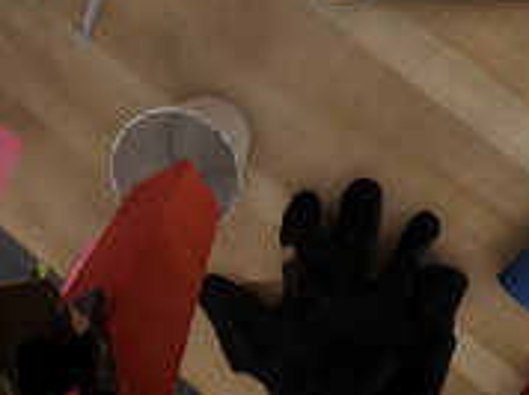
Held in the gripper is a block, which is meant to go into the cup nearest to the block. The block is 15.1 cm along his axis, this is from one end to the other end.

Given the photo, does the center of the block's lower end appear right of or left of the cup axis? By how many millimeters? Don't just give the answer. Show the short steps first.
Leading end at (177, 197), cup at (172, 175)
Gap along the axis ≈ 15.4 mm
Pushed straight in, it lands at (185, 187)
Its miss has a component of 13.1 px right
Scale that way ≈ 1.68 px/mm
Offset = 13.1 / 1.68 = 7.8 mm
So: Right, 7.8 mm
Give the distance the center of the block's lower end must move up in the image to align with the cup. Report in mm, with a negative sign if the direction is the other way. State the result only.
6.0
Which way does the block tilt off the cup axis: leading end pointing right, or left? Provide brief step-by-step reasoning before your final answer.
Leading end at (177, 197)
50 mm back along its center line: (156, 243)
If it were straight, that would be at (144, 235)
The difference has a component of 11.8 px right
At about 2.04 px/mm, that's 11.8 / 2.04 = 5.8 mm
Its tail end leans asin(5.8 / 50) = 7° that way, so its leading end points left
So: Left
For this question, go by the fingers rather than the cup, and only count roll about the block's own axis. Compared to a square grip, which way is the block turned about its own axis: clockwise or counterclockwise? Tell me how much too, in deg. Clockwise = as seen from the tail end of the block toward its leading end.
Counterclockwise, 1°
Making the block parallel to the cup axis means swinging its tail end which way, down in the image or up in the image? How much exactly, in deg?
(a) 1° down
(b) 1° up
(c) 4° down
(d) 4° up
d
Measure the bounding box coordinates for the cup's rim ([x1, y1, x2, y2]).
[113, 111, 237, 234]
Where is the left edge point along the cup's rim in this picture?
(112, 168)
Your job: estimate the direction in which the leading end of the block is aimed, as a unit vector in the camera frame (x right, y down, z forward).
[0.25, -0.44, 0.86]
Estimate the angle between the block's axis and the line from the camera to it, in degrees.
28°
